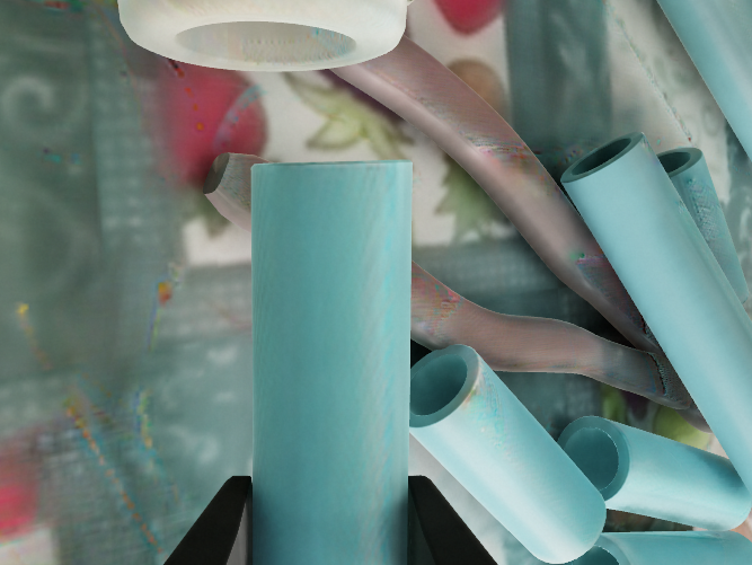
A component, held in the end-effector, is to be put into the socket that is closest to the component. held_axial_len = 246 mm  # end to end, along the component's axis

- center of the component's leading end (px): (331, 158)
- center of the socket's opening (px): (266, 45)
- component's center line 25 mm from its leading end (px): (330, 347)
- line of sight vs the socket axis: 76 degrees
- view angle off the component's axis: 87 degrees
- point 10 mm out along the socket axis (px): (266, 125)
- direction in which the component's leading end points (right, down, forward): [0.01, -0.99, -0.11]
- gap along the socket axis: 13.9 mm
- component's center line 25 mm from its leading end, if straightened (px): (331, 348)
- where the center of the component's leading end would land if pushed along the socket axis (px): (331, 49)
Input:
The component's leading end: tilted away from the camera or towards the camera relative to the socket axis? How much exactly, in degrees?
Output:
3 degrees towards
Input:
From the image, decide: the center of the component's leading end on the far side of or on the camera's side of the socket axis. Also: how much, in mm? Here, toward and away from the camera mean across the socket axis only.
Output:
1.5 mm to the far side
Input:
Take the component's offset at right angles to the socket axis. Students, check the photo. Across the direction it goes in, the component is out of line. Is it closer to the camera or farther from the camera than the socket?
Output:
Farther
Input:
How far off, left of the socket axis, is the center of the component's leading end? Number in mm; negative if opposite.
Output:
-8.4
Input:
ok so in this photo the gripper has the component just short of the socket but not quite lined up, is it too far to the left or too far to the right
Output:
too far to the right
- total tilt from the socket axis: 3 degrees
